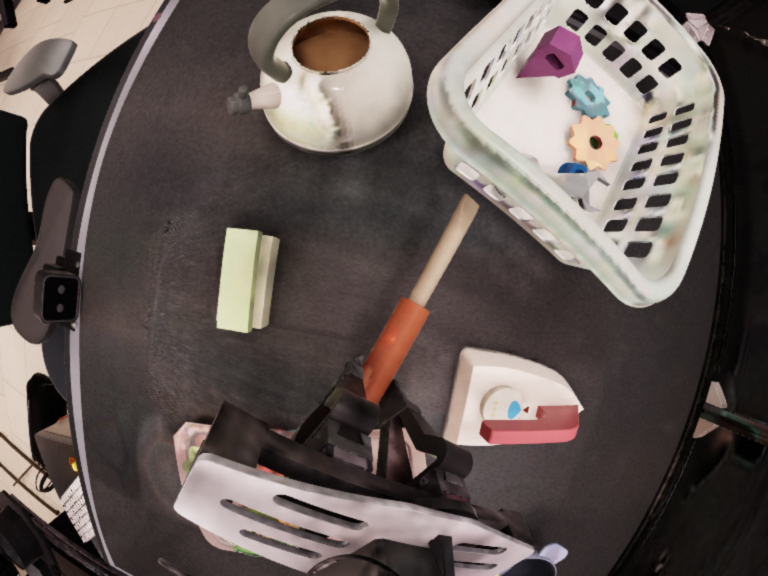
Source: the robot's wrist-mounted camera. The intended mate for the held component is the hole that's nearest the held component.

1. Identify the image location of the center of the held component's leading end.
[472, 199]
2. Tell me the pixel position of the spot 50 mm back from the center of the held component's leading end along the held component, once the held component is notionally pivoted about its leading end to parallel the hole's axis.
[434, 264]
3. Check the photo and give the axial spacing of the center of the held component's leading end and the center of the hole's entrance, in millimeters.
148.6 mm
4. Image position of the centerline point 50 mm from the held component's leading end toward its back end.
[437, 265]
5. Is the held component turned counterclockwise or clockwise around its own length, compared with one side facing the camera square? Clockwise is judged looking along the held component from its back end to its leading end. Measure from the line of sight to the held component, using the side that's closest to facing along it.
clockwise
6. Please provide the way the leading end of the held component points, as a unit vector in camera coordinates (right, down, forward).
[0.49, -0.87, 0.08]
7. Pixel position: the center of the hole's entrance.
[554, 61]
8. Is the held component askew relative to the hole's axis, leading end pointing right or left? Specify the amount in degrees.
left, 2°
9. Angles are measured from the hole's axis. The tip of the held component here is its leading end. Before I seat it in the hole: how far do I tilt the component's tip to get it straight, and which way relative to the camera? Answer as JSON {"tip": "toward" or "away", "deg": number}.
{"tip": "toward", "deg": 5}
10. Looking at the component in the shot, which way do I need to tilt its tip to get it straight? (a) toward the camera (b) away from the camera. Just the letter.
a
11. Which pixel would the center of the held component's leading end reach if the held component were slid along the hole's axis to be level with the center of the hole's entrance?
[548, 62]
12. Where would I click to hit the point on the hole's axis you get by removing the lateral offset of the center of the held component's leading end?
[478, 201]
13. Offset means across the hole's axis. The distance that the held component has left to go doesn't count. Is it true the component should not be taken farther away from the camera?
Yes
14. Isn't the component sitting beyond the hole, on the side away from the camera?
Yes
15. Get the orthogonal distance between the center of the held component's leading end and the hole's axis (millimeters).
5.5 mm
